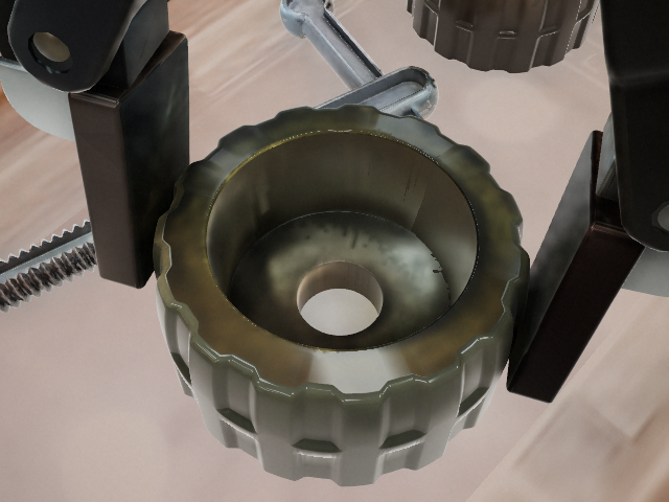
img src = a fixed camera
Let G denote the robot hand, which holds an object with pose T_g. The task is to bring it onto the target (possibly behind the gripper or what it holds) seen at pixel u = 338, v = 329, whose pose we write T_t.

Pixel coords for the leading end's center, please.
(338, 325)
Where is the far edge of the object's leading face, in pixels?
(347, 198)
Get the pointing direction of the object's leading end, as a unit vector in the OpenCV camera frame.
[-0.01, 0.58, 0.81]
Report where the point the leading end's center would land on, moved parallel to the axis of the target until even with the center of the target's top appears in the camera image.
(338, 332)
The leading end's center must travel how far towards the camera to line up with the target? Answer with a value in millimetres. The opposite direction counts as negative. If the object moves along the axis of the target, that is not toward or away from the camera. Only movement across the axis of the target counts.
-0.5
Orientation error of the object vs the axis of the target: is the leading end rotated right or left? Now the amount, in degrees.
1.0° right
